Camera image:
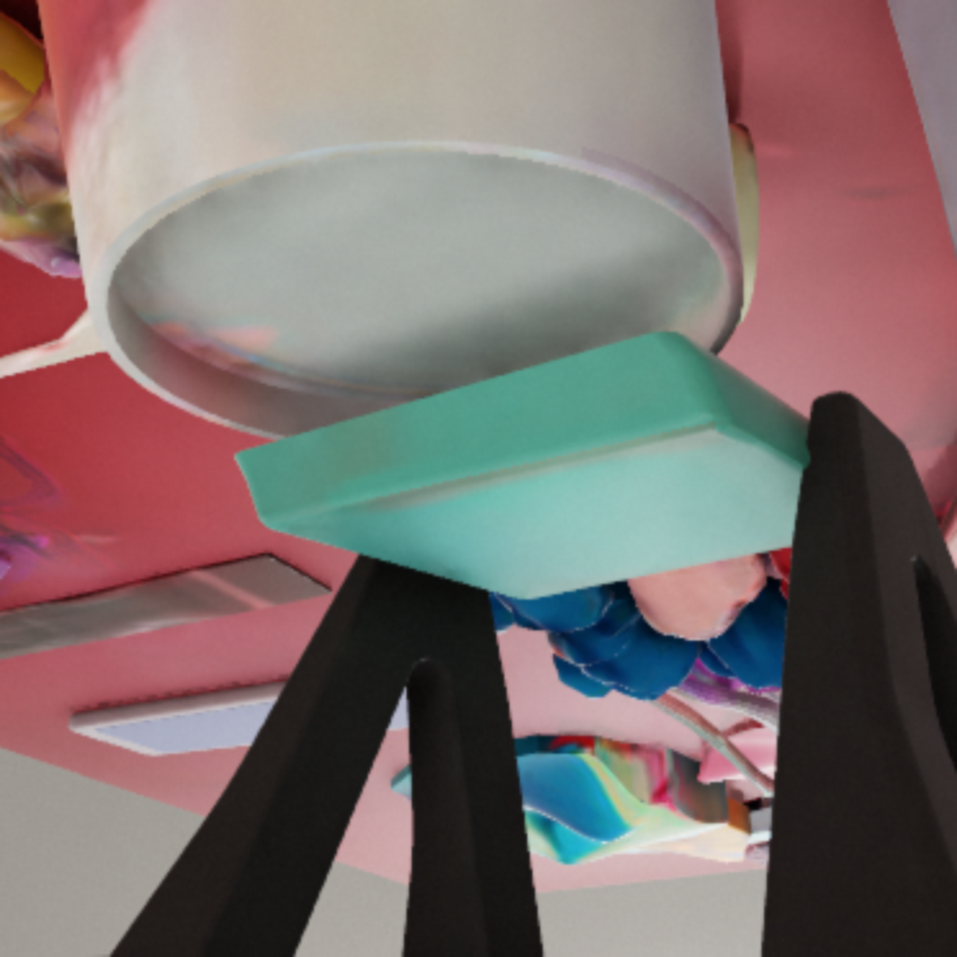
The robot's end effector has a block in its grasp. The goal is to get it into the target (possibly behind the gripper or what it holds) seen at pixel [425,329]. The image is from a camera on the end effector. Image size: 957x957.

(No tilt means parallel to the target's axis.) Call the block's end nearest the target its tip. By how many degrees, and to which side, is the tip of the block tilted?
2° to the right
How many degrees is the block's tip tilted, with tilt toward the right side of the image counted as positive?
2°
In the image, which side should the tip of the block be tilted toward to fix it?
Left
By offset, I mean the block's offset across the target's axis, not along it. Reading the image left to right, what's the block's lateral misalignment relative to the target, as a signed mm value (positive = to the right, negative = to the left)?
+11.1 mm
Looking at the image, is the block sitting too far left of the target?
No
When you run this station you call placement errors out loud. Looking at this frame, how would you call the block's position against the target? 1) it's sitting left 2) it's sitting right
2
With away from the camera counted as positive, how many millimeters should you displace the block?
-19.2 mm
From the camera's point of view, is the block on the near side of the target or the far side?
The far side.
